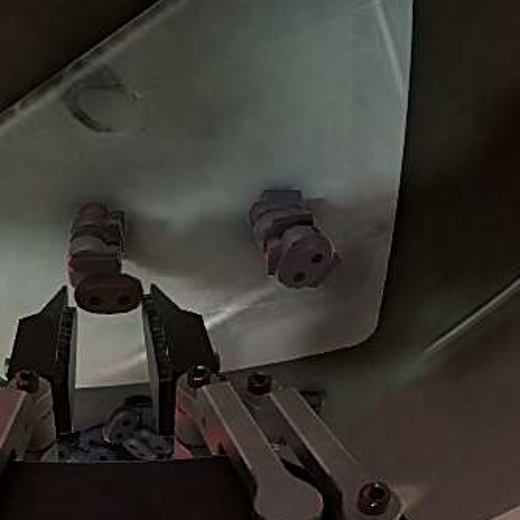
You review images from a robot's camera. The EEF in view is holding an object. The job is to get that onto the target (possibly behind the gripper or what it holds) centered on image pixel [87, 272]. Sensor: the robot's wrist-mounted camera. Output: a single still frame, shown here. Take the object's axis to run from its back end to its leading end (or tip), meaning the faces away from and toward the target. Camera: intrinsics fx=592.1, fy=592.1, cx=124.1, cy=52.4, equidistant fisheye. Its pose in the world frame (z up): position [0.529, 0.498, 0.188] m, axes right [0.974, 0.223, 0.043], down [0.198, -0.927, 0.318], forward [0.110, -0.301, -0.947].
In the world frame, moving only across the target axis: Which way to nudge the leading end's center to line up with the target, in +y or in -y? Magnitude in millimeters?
+y, 0.8 mm

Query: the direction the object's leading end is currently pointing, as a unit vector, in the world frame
[-0.01, -0.01, -1.00]

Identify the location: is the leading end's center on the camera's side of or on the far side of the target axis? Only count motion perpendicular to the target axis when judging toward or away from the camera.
Far side

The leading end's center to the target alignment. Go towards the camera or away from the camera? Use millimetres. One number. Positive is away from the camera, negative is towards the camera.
-2.2

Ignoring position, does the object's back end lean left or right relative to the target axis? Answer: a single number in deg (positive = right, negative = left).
+1

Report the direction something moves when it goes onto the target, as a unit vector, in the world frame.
[0.00, 0.00, -1.00]

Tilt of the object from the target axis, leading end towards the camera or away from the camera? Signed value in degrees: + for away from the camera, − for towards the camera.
+1

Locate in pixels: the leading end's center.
(108, 286)

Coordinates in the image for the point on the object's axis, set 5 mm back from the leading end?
(109, 296)

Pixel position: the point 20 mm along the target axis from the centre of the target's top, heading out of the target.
(86, 313)

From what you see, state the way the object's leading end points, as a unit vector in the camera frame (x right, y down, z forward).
[-0.06, -0.31, 0.95]

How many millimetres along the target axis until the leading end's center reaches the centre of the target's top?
4.7 mm

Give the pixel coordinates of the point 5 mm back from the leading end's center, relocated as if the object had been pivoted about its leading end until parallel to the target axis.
(108, 296)
